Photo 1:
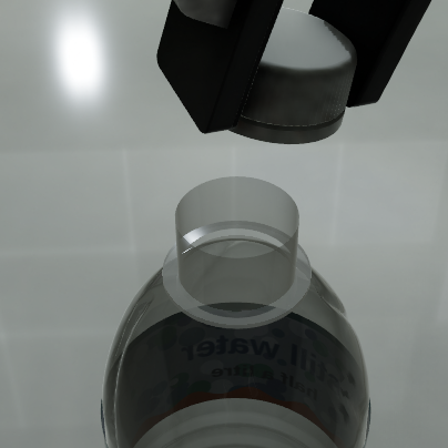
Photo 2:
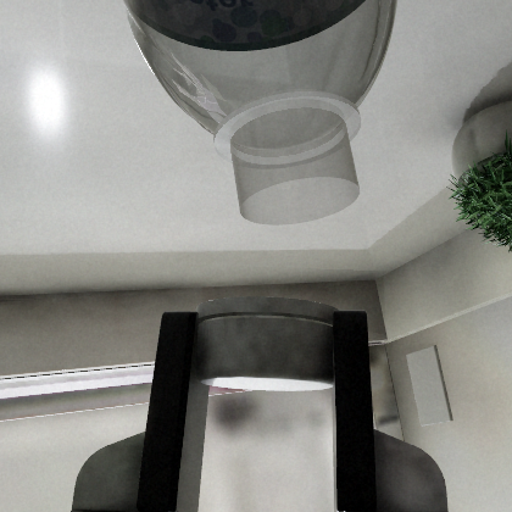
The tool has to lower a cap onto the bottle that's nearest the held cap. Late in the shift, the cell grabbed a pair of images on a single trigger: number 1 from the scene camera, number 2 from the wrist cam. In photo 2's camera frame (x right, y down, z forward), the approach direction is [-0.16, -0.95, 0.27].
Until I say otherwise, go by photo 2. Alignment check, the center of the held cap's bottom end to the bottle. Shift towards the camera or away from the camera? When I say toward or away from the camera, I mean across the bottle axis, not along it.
towards
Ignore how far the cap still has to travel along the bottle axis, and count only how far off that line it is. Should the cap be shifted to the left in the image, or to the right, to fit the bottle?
It should be shifted to the right.
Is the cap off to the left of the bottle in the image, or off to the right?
It's off to the left.
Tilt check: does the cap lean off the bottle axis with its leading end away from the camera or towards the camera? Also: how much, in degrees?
0 deg
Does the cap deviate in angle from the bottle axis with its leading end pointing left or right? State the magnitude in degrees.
11 deg right
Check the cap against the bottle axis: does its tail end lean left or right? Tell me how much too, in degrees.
11 deg left
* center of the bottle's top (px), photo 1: [236, 267]
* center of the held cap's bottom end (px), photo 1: [267, 103]
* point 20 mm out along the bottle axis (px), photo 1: [237, 196]
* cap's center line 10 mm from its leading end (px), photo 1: [277, 58]
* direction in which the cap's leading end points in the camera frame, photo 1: [-0.18, 0.80, 0.57]
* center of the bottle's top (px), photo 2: [288, 138]
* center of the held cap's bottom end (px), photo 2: [269, 312]
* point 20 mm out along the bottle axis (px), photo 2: [303, 225]
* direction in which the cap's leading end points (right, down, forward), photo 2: [0.03, -0.96, 0.27]
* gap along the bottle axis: 35.8 mm
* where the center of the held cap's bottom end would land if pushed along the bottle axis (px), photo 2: [245, 156]
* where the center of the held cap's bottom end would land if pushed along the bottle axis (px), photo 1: [263, 237]
